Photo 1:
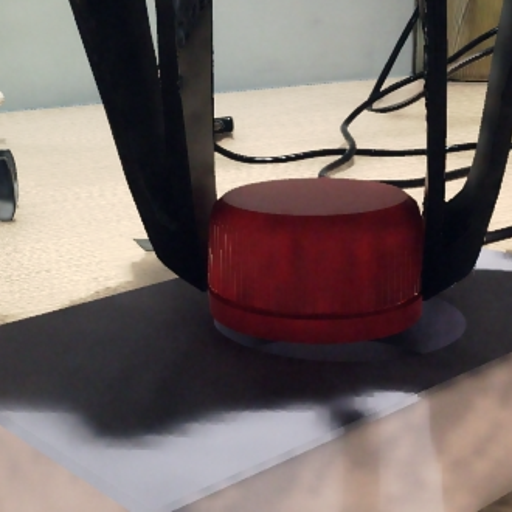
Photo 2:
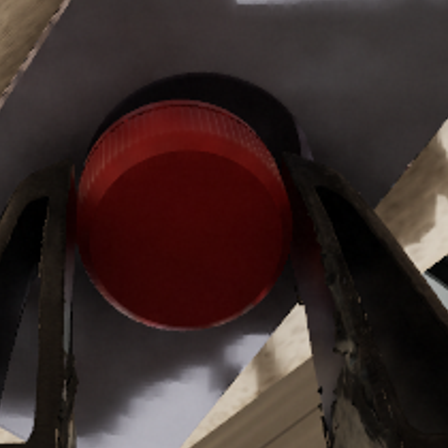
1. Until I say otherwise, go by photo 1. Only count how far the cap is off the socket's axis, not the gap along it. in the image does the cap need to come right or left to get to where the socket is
right
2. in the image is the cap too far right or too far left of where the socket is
too far left
